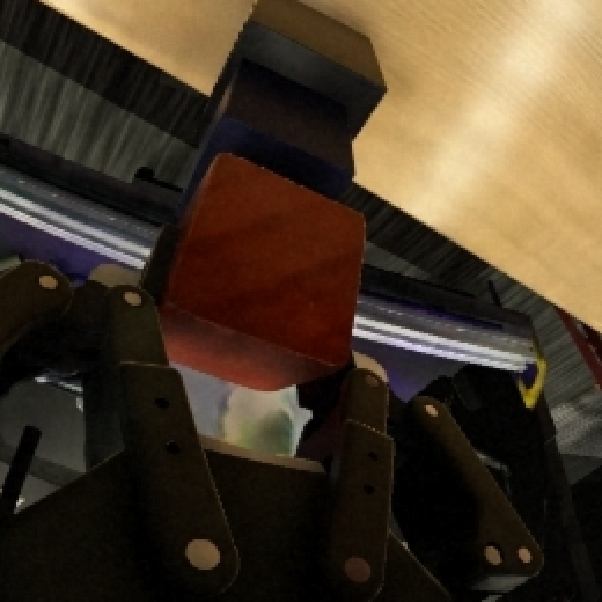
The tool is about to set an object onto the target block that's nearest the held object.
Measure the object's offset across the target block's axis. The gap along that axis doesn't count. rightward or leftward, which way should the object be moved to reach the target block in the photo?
leftward

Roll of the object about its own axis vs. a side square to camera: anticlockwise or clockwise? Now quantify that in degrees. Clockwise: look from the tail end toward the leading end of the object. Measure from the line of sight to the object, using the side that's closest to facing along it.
Clockwise, 15.8 deg

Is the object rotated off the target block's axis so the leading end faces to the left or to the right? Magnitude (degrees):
Right, 5.8 deg

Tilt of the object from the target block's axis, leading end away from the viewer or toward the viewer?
Toward

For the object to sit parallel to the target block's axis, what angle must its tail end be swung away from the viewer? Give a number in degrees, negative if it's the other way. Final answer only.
-14.8

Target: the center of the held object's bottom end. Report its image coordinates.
[263, 220]

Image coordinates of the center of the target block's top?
[259, 197]

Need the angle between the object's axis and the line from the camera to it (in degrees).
56.6 deg

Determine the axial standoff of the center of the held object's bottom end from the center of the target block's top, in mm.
11 mm

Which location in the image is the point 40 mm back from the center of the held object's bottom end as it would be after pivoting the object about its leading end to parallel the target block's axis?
[250, 316]

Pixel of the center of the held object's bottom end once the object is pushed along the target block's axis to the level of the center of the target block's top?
[266, 200]
